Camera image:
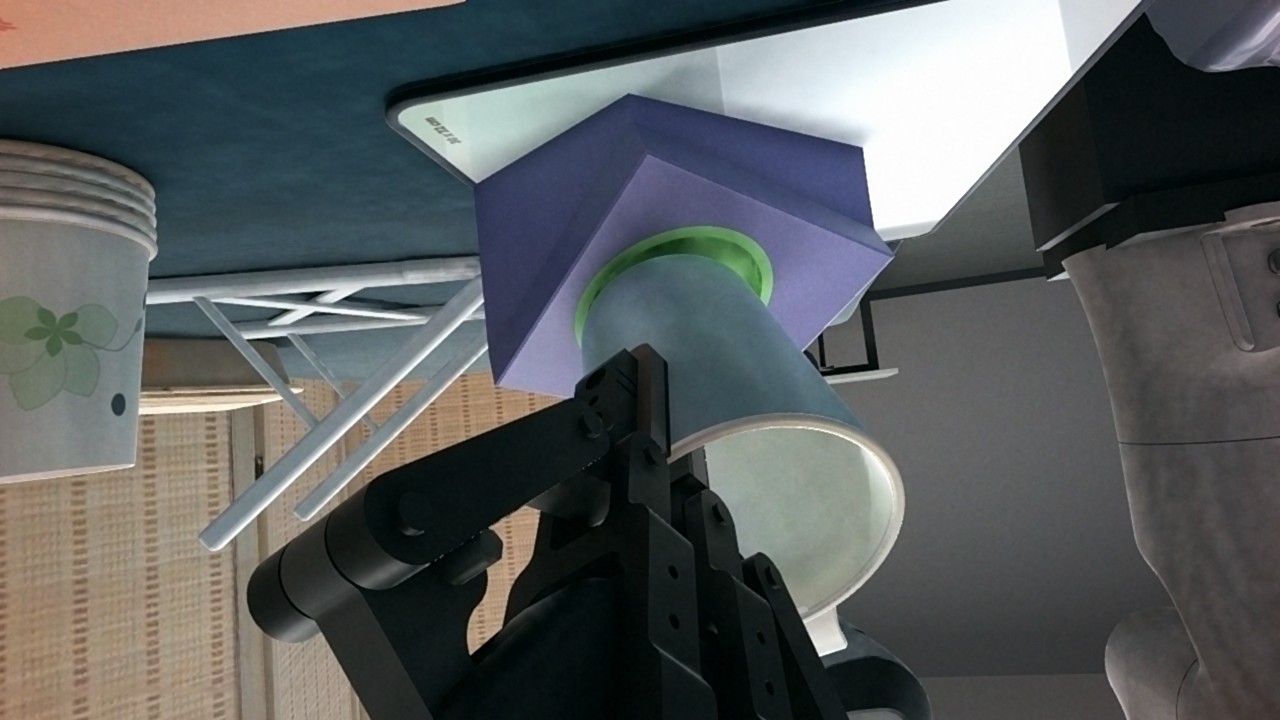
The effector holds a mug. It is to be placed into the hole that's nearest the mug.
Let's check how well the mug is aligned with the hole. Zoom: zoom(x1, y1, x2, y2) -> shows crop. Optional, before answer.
zoom(350, 80, 990, 720)
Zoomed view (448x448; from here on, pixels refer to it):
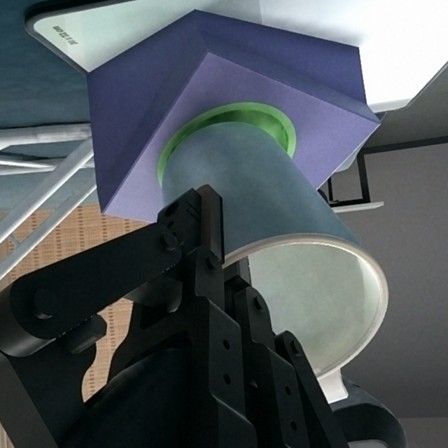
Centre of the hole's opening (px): (228, 160)
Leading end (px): (224, 178)
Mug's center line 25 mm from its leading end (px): (235, 205)
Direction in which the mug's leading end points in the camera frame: [-0.16, -0.54, 0.82]
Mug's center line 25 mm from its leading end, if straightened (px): (240, 215)
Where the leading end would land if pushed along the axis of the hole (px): (219, 164)
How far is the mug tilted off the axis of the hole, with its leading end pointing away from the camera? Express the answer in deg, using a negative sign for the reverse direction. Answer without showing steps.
17
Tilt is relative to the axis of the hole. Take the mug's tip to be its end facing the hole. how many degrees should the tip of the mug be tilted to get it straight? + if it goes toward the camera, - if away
+17°
